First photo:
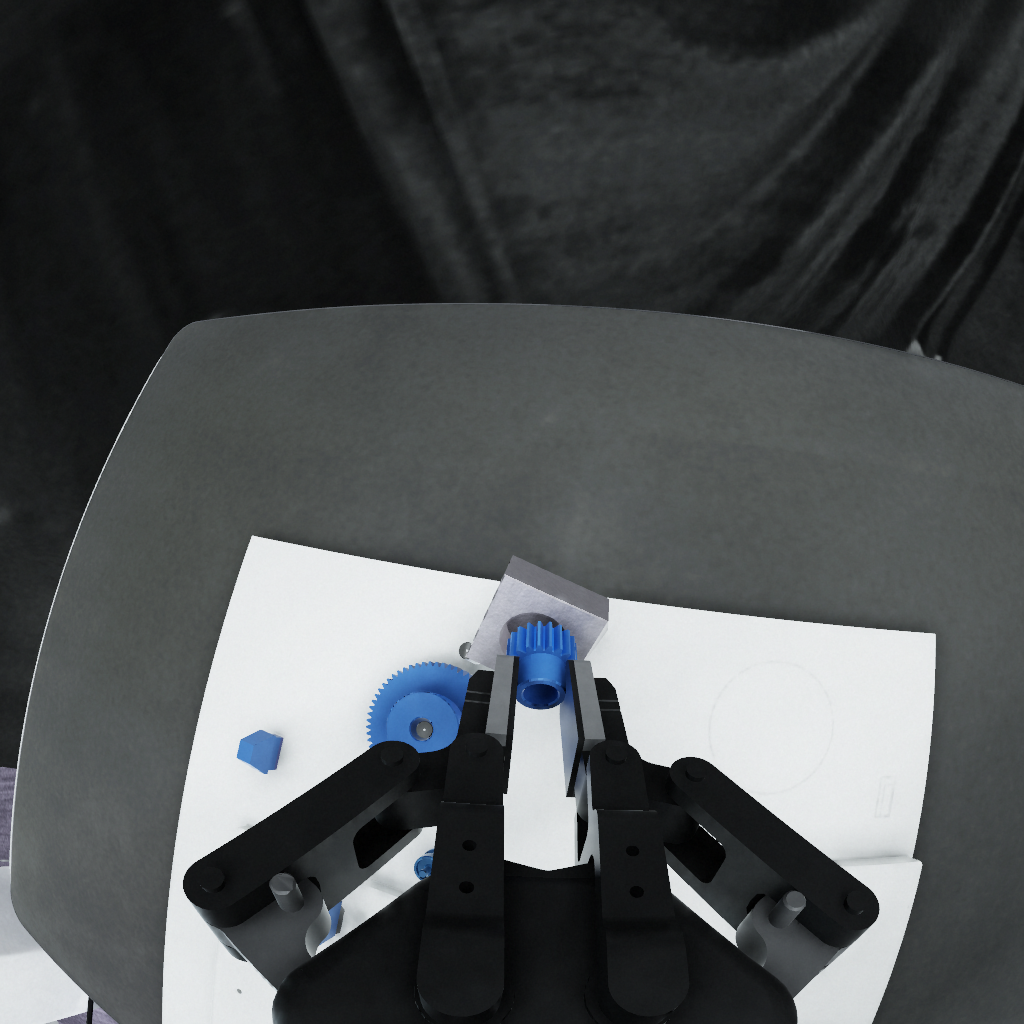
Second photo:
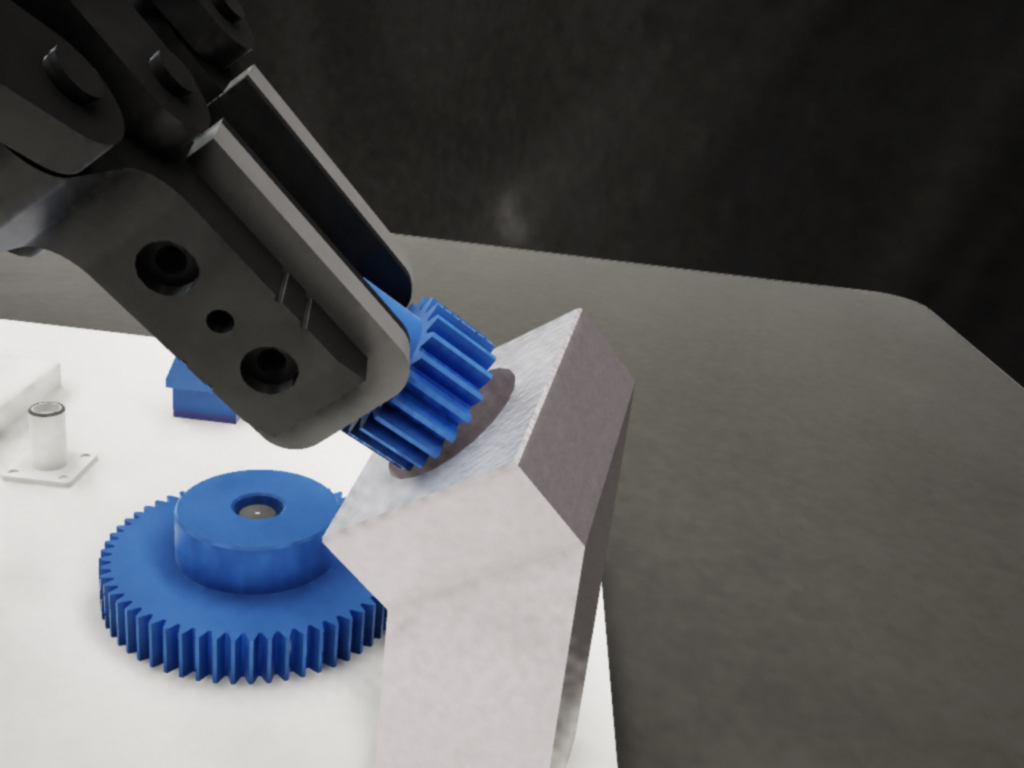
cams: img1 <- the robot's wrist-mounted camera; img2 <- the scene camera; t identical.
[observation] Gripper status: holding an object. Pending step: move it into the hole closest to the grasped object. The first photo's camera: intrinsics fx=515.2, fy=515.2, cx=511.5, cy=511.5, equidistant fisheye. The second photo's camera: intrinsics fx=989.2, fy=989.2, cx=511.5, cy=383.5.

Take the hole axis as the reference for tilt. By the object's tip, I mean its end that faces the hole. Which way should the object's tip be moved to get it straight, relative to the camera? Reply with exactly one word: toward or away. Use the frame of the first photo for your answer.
away
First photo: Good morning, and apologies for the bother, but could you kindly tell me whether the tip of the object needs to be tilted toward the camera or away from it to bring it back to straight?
Away
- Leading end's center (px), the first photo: (541, 645)
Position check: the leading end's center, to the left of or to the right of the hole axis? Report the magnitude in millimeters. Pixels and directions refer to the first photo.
Right, 2.7 mm
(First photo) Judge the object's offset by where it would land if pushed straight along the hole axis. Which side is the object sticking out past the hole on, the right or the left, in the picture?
right
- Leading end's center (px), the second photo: (444, 403)
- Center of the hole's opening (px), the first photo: (533, 642)
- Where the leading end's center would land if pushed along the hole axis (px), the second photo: (461, 423)
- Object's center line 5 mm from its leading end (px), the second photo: (417, 384)
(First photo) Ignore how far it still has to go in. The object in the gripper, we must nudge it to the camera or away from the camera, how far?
Away from the camera, 2.5 mm.
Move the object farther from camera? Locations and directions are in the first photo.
Yes
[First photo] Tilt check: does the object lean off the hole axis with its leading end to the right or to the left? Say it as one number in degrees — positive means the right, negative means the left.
-9
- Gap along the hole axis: 4.1 mm
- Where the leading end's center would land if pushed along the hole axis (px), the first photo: (543, 638)
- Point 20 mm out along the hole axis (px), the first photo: (524, 678)
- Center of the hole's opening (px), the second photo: (451, 421)
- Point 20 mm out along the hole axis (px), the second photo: (364, 319)
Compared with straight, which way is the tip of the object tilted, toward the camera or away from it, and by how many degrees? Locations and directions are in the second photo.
Away from the camera, 3°
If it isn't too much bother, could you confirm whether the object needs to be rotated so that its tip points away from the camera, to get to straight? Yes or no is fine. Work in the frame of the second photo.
No
